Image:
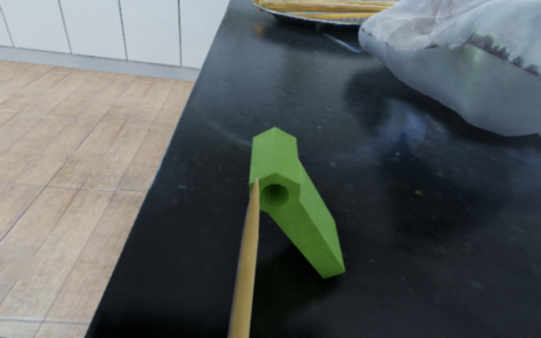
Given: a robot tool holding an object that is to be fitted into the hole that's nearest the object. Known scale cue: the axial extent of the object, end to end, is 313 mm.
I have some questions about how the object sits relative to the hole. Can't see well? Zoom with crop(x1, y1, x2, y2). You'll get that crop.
crop(180, 130, 290, 240)
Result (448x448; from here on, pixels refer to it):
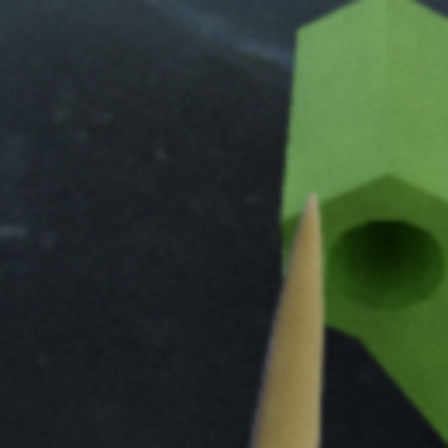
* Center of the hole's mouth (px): [386, 266]
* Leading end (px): [312, 196]
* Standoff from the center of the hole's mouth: 1 mm
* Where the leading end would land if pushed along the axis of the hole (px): [313, 184]
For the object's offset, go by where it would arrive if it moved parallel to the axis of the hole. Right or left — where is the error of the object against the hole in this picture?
Left
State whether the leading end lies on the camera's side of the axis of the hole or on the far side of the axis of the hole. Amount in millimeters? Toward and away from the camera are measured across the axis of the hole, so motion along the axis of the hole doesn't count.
Camera's side, 8 mm
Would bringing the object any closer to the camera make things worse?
Yes
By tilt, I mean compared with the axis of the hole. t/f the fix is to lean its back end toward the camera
true
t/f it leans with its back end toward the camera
false
